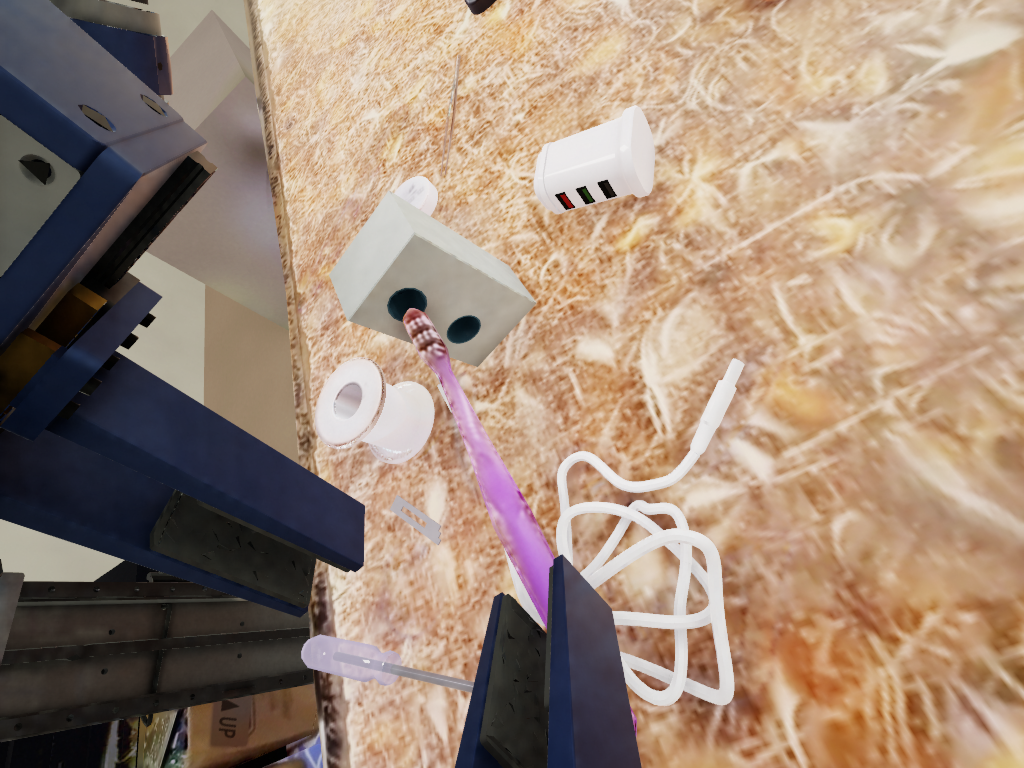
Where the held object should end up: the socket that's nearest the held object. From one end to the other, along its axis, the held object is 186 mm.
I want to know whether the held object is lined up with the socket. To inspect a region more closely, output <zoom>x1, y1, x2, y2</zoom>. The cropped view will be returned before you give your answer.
<zoom>340, 240, 480, 380</zoom>
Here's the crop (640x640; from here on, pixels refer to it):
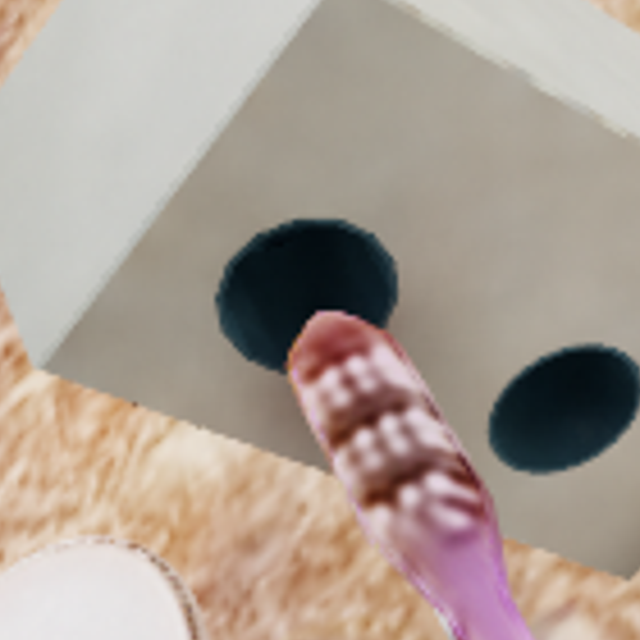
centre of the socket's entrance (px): x=307, y=299
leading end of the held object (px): x=331, y=333
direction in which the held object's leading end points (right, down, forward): [-0.44, -0.77, 0.47]
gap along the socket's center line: 3.1 mm
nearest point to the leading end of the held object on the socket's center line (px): x=317, y=318
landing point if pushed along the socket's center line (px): x=322, y=314

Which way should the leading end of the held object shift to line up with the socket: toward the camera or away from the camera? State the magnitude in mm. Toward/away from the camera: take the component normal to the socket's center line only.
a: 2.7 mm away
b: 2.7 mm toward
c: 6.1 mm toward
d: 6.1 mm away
b

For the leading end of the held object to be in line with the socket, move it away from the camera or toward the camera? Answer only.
toward

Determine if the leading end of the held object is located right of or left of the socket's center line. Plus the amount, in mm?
right, 0.6 mm

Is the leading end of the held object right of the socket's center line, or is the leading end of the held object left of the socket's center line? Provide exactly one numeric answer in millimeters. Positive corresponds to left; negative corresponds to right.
-0.6

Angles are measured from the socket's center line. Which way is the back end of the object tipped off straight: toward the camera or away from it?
The back end is tipped away from the camera.

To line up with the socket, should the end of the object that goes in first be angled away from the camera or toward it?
away
